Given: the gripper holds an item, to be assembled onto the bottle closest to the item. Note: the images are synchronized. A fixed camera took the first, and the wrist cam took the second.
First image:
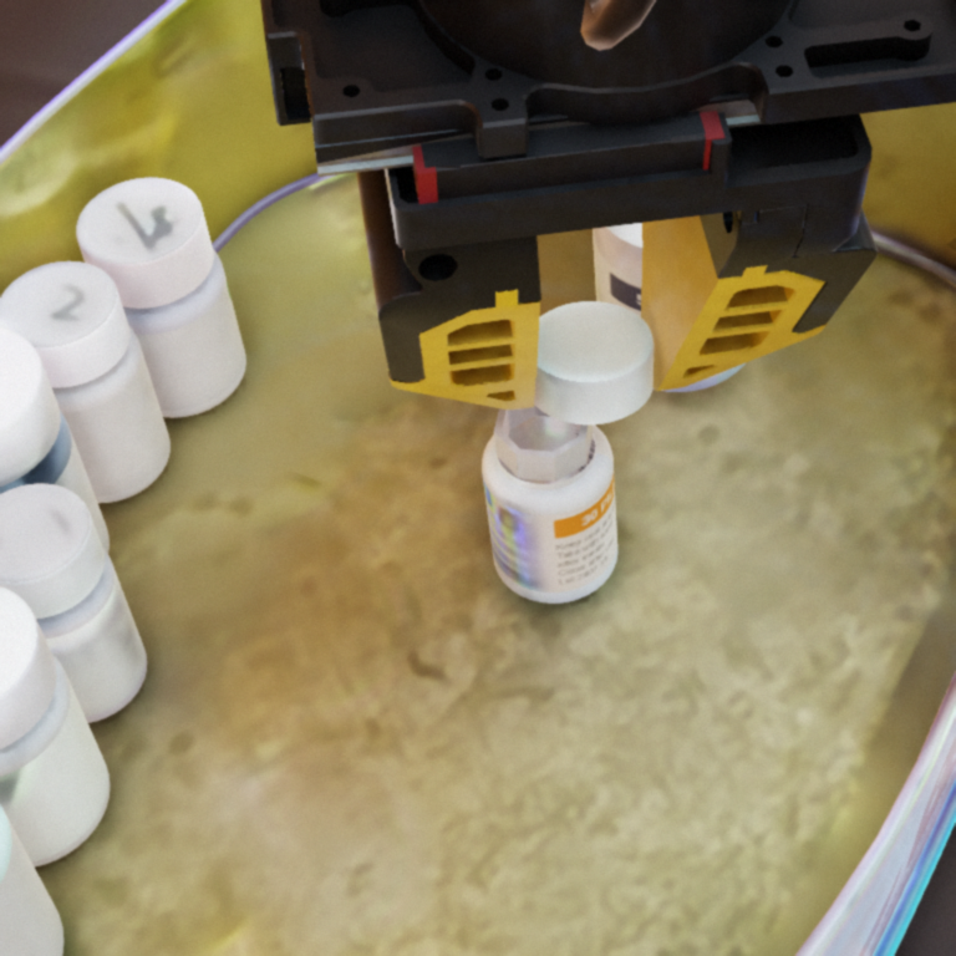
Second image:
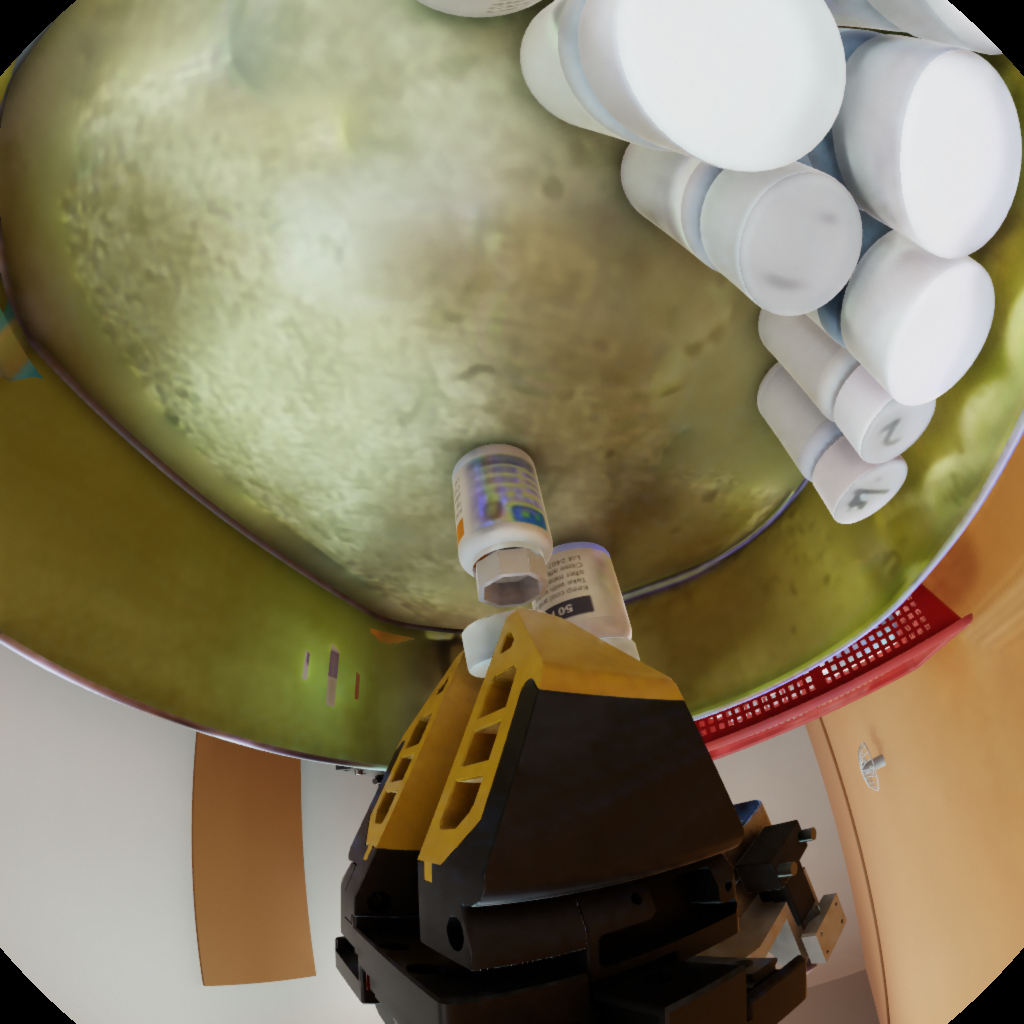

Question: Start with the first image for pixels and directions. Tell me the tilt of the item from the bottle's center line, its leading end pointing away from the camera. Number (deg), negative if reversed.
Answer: -7

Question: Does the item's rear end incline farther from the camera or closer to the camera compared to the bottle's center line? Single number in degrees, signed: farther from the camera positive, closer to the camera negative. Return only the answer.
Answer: 7

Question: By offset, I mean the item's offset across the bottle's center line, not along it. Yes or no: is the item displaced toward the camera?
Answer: No

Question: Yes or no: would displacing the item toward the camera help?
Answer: Yes

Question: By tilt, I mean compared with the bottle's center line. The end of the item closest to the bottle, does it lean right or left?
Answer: It leans left.

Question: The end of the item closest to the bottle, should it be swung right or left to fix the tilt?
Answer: It should be swung right.
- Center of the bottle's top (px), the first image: (543, 421)
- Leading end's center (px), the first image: (589, 384)
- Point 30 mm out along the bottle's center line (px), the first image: (533, 309)
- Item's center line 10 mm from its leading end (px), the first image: (589, 343)
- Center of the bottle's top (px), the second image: (512, 591)
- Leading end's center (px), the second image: (505, 626)
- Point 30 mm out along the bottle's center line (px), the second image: (531, 704)
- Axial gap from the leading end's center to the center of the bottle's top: 5 mm
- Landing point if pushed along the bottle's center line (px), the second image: (503, 609)
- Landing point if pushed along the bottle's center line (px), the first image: (590, 402)

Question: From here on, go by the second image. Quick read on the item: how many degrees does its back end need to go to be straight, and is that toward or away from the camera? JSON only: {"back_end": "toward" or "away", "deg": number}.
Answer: {"back_end": "toward", "deg": 6}

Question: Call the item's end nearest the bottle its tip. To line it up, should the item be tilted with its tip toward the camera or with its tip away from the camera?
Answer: Tilt it 6° with its tip away from the camera.

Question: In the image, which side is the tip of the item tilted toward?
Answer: Left

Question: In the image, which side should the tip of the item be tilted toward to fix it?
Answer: Right
